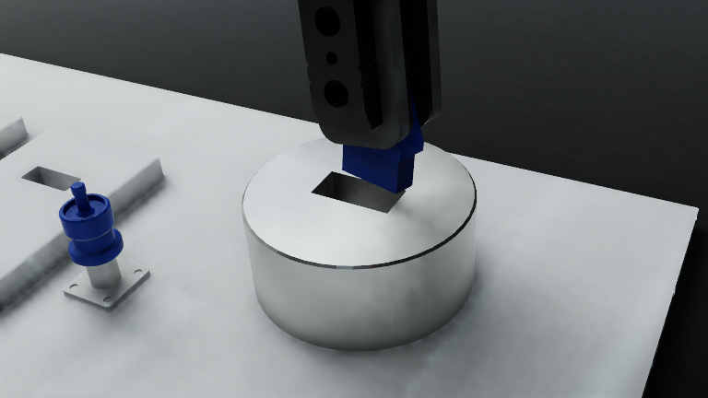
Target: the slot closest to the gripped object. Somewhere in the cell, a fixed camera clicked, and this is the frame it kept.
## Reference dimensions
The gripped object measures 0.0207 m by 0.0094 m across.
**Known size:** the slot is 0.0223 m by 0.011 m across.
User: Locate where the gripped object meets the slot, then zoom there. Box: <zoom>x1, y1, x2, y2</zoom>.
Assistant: <zoom>330, 90, 540, 300</zoom>
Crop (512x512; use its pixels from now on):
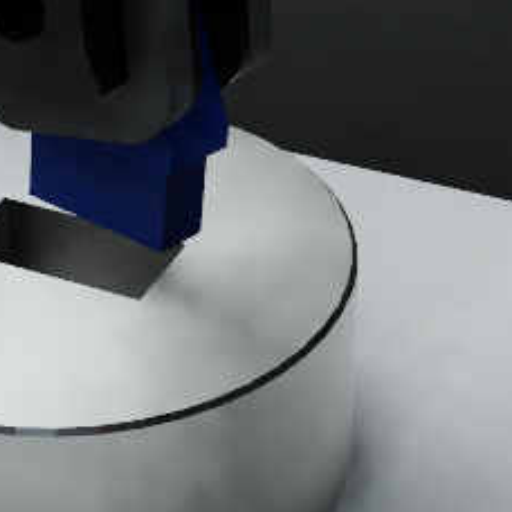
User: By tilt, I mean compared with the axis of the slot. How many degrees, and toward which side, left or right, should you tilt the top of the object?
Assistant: 5.3 degrees, left
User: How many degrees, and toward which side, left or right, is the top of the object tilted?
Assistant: 5.3 degrees, right
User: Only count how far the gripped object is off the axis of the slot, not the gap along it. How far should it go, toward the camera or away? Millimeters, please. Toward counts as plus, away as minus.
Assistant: -1.4 mm
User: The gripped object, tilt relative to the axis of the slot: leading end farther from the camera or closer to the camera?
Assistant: Closer
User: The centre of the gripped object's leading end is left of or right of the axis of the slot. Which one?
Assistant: Right
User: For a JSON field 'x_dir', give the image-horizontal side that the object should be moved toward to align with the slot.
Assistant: left
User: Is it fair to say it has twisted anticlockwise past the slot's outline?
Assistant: No
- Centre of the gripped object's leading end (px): (113, 212)
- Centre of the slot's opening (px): (69, 246)
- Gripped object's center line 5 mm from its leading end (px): (116, 169)
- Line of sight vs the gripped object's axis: 62.7 degrees
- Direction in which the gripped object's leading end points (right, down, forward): [-0.04, 0.87, 0.48]
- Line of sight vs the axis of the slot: 55.3 degrees
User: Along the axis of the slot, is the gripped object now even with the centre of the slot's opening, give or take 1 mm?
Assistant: No
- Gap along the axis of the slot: 4.9 mm
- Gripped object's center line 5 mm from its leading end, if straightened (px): (111, 172)
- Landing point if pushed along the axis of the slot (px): (115, 251)
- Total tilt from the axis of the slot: 8.2 degrees
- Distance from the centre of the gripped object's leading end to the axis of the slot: 5.0 mm
